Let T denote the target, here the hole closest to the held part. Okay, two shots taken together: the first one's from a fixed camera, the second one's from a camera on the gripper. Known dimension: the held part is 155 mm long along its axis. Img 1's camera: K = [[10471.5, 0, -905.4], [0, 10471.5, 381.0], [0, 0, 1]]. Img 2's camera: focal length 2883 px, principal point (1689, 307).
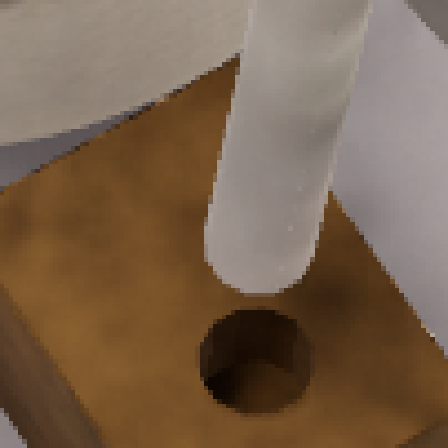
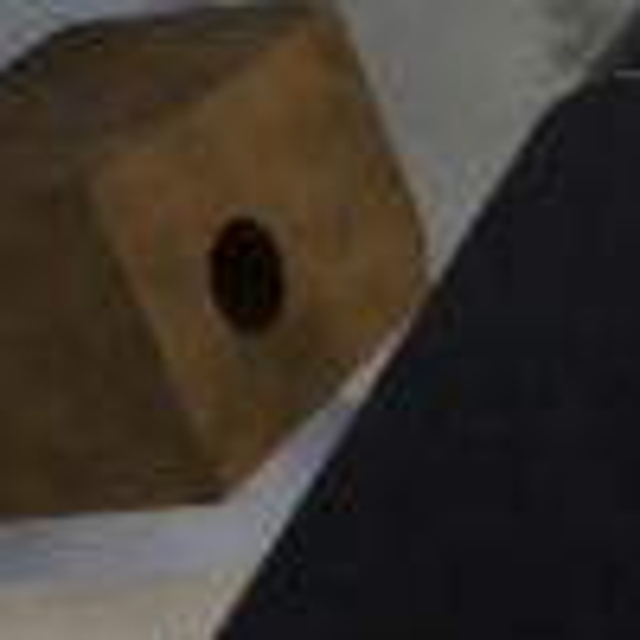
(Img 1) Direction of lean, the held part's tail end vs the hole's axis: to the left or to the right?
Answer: Right
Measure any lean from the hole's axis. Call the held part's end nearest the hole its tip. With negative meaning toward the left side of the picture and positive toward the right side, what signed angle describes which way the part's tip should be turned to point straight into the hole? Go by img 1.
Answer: +3.1°
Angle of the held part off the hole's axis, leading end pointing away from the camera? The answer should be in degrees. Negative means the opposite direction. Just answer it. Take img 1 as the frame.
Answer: 2.6
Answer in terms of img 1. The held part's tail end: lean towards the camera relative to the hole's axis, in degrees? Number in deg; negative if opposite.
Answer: 2.6
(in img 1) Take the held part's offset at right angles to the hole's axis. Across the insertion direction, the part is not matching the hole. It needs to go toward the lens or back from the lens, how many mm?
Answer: Toward the lens, 2.7 mm.
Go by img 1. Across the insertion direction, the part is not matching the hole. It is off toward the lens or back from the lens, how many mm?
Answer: Back from the lens, 2.7 mm.
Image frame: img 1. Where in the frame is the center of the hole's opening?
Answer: (256, 361)
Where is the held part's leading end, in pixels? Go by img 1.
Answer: (257, 250)
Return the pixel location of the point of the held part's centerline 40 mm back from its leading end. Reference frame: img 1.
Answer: (302, 46)
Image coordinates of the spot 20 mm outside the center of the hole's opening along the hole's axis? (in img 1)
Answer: (263, 253)
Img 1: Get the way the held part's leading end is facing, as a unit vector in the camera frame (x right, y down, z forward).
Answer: [0.03, 0.34, 0.94]
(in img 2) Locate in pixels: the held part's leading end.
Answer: (452, 258)
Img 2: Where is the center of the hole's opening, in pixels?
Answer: (248, 276)
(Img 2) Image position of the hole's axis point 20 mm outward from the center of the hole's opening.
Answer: (506, 252)
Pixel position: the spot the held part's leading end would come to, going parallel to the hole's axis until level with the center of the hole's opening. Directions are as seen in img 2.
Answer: (272, 275)
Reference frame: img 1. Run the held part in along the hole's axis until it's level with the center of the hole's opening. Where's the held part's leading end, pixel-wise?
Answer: (252, 327)
